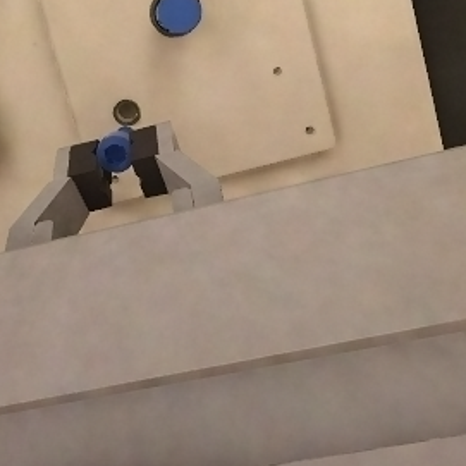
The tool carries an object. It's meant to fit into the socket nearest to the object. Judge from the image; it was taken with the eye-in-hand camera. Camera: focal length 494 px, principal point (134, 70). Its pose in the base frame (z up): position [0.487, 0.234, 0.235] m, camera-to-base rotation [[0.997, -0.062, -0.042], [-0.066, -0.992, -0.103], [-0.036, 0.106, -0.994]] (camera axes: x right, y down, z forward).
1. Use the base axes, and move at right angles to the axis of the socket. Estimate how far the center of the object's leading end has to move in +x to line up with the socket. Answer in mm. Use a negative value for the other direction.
-0.9
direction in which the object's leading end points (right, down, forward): [0.11, -0.08, 0.99]
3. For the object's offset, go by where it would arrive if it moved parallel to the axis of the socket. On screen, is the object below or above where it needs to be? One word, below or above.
below
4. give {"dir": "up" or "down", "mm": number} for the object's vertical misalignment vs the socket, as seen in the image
{"dir": "down", "mm": 3.1}
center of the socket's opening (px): (127, 112)
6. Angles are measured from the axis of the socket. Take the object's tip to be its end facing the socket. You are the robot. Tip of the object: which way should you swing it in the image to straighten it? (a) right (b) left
b
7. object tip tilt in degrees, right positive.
4
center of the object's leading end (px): (125, 136)
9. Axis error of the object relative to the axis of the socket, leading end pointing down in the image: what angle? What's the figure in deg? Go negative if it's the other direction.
1
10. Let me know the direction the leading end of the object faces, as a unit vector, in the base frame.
[0.07, -0.03, -1.00]
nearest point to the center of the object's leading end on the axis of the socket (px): (122, 128)
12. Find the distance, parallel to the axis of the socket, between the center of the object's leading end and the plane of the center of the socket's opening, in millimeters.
Hard to tell from nearly end-on: probably 14 to 38 mm. A side view would settle it.
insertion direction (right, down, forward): [0.04, -0.11, 0.99]
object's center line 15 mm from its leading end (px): (120, 145)
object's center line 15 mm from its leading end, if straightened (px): (123, 146)
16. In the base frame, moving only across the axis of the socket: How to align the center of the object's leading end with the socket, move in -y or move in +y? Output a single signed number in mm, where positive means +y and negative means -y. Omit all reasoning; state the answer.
3.2
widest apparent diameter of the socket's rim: 20 px
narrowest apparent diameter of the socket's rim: 19 px
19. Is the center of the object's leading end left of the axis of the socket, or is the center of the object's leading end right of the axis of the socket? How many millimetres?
1.1 mm right
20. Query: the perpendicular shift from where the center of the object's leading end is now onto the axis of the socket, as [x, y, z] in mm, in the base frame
[-0.9, 3.2, 0.0]
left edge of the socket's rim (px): (117, 112)
